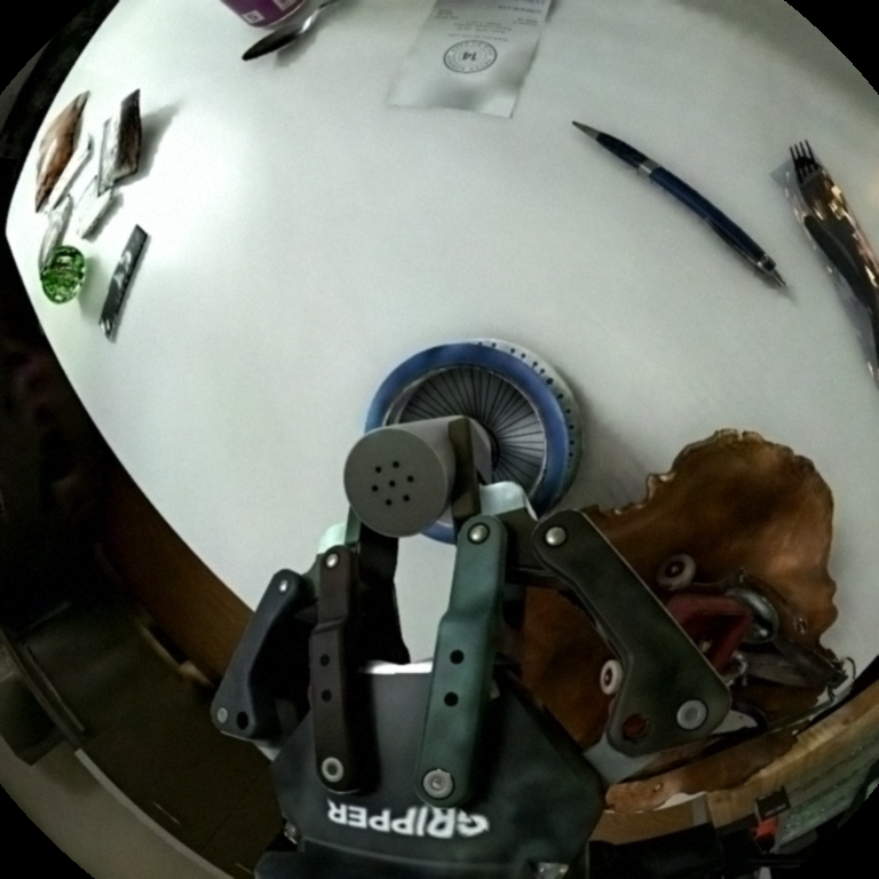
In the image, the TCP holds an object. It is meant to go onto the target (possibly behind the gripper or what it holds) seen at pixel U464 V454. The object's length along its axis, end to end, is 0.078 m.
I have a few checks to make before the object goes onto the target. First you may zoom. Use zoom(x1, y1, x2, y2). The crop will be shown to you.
zoom(310, 330, 550, 570)
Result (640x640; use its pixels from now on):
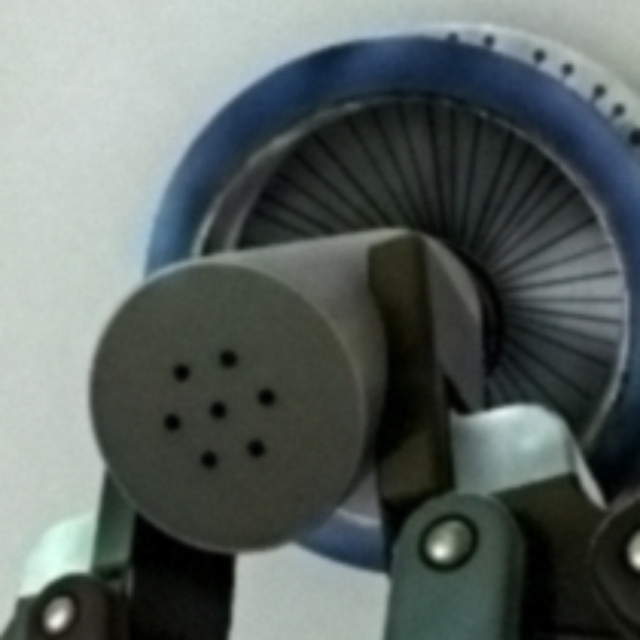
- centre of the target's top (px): x=410, y=333
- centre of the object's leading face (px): x=392, y=318
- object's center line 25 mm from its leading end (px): x=354, y=338
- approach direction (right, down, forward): [0.24, -0.20, 0.95]
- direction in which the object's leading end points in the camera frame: [0.27, -0.10, 0.96]
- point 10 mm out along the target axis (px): x=400, y=347
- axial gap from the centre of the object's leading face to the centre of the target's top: 7 mm
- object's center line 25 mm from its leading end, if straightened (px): x=360, y=355
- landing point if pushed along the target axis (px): x=399, y=310
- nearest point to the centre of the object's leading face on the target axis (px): x=403, y=343
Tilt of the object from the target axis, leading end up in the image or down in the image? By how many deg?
5.8 degrees down
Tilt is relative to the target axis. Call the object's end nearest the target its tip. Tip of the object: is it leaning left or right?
Right.
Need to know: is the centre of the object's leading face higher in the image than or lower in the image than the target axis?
higher
